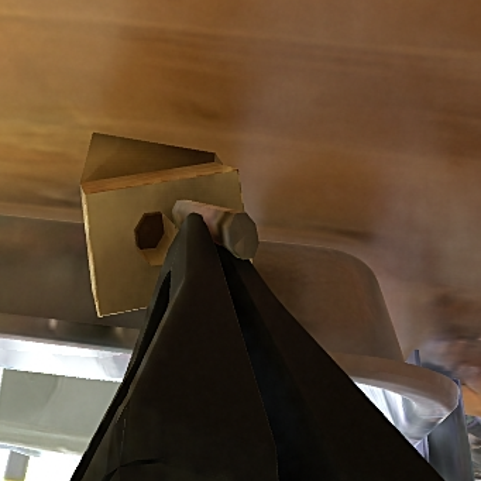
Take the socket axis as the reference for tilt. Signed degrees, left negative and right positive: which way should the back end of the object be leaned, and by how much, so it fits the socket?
-3°
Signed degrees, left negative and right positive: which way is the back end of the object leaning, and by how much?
+3°
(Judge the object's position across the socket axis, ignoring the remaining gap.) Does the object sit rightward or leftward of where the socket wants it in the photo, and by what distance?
Rightward, 6.7 mm
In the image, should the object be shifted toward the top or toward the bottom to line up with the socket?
Toward the bottom
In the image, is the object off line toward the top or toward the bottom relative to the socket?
Toward the top
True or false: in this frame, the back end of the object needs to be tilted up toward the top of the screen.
False
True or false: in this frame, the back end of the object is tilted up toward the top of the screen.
True
